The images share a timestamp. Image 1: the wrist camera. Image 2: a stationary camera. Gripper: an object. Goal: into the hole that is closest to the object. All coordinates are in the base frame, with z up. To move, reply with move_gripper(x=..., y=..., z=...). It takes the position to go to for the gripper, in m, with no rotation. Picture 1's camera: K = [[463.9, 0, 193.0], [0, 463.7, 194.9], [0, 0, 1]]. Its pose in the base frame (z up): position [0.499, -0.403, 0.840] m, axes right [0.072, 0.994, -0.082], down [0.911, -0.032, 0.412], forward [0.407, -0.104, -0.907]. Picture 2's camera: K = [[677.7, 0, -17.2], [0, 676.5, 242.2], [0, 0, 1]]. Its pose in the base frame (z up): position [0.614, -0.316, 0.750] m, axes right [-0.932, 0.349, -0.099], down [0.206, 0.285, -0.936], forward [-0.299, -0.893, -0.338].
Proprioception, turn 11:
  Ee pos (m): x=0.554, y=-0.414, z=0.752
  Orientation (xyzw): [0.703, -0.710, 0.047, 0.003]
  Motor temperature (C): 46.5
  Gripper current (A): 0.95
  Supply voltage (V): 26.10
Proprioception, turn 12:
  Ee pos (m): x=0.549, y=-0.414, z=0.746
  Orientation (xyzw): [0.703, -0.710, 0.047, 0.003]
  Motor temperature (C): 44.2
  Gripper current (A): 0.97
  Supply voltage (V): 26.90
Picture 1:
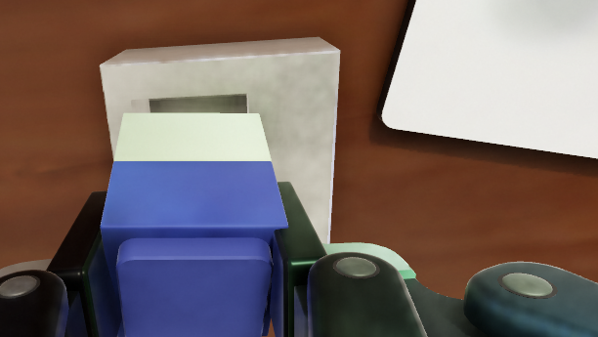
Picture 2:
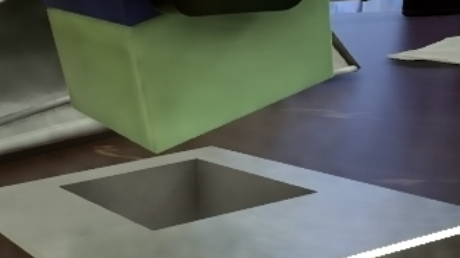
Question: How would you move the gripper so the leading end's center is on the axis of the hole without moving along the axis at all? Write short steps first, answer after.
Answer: Now at x=0.549, y=-0.414, z=0.746
Move by x=0.002, y=-0.001, z=0.000
x: 0.549 + 0.002 = 0.551
y: -0.414 - 0.001 = -0.415
z: 0.746 + 0.000 = 0.746
=> move_gripper(x=0.551, y=-0.415, z=0.746)

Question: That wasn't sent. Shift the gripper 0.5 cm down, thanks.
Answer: move_gripper(x=0.549, y=-0.414, z=0.741)

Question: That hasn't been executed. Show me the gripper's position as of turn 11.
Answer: x=0.554, y=-0.414, z=0.752

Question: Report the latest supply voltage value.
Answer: 26.90 V
